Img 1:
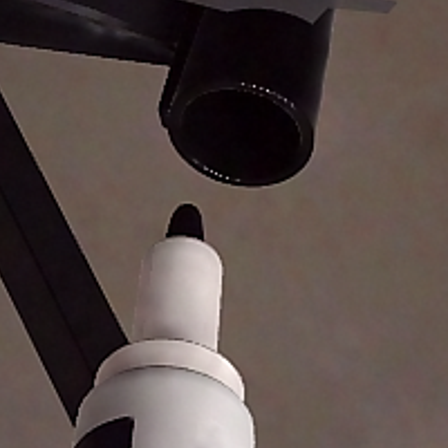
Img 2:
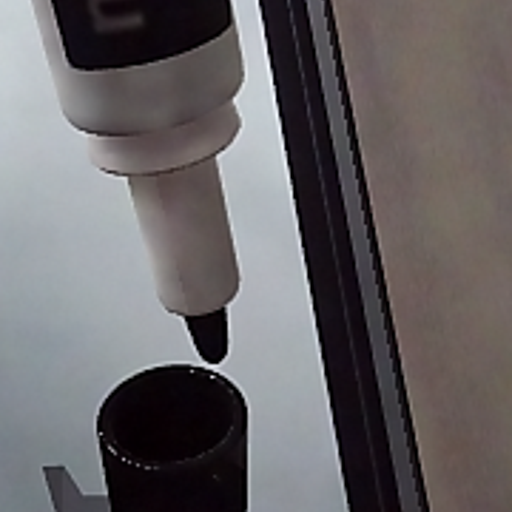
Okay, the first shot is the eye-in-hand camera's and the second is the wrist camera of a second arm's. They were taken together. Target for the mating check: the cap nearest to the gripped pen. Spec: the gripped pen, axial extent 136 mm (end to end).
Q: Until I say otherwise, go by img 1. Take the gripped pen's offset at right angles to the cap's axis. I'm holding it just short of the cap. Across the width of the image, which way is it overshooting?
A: To the left.

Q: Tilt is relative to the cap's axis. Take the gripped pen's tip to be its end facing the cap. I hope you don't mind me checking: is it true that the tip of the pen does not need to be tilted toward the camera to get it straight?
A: No

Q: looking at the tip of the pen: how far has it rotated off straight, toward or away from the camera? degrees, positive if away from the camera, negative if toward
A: +7°

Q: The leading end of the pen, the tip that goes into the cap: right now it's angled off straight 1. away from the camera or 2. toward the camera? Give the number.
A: 1

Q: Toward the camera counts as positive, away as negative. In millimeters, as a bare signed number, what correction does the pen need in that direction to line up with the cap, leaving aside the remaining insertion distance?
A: 3.5

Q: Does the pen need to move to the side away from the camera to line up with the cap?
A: No

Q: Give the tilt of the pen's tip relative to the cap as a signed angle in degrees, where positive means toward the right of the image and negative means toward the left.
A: -6°
